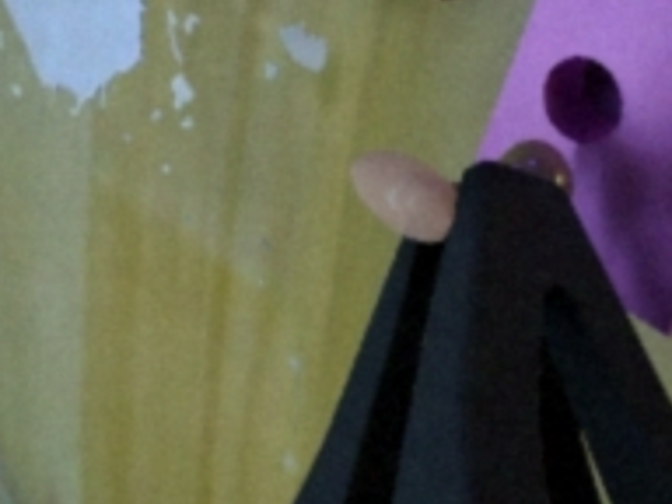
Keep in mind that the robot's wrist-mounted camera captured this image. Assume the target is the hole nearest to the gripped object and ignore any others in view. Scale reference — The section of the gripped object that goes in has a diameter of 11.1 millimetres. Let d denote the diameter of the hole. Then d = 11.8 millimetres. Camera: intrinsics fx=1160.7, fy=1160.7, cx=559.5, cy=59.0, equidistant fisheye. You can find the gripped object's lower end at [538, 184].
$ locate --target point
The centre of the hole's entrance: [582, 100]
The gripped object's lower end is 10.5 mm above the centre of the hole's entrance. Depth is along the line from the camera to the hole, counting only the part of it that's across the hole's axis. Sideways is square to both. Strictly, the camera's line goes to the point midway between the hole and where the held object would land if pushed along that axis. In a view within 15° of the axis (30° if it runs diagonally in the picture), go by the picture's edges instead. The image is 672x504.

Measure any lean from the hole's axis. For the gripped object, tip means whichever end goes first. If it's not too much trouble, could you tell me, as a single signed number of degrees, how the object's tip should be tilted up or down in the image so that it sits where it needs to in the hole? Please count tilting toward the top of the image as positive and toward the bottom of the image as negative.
+13°

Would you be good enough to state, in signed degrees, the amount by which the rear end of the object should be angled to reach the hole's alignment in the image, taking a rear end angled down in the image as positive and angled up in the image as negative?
+13°

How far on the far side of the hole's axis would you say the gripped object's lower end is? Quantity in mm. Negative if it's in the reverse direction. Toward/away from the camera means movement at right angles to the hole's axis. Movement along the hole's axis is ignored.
+4.8

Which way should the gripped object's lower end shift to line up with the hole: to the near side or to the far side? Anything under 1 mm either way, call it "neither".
Near side

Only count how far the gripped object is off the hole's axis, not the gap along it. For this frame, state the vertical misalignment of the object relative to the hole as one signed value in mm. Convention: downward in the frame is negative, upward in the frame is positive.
-7.2 mm
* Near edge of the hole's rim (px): [617, 82]
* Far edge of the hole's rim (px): [548, 117]
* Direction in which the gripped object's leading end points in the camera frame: [0.59, 0.03, 0.81]
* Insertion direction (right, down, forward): [0.49, -0.18, 0.85]
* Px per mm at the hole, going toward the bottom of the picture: 7.6
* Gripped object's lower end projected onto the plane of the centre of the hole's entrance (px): [578, 163]
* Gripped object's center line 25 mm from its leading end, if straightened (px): [421, 245]
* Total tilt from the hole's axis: 13 degrees
